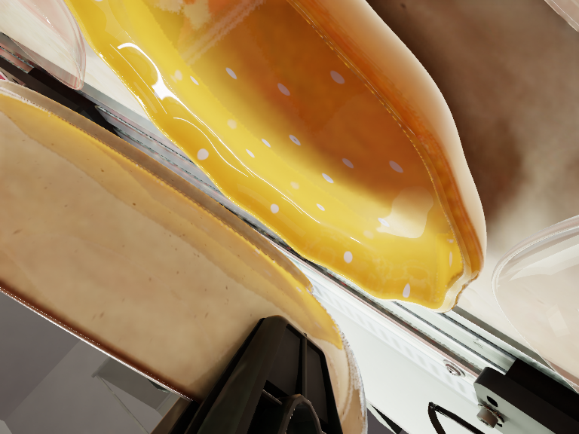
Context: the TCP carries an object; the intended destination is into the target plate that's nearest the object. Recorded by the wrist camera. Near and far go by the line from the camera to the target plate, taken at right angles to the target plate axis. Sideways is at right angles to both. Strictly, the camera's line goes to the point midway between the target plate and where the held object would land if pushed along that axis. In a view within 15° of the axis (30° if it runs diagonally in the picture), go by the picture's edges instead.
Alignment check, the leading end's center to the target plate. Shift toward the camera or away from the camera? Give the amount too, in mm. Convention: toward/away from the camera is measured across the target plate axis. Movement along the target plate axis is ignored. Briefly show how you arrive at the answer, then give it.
Leading end at [159, 197], target plate at [238, 130]
Gap along the axis ≈ 40.5 mm
Pushed straight in, it lands at [250, 104]
Its miss has a component of 26.8 px toward the camera
Scale that way ≈ 0.91 px/mm
Offset = 26.8 / 0.91 = 29.5 mm
So: 29.5 mm away
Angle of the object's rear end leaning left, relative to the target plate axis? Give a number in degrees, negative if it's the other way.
-10
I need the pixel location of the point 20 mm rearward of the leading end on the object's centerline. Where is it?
[121, 254]
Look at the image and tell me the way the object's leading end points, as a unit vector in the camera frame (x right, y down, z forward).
[0.52, -0.83, 0.21]
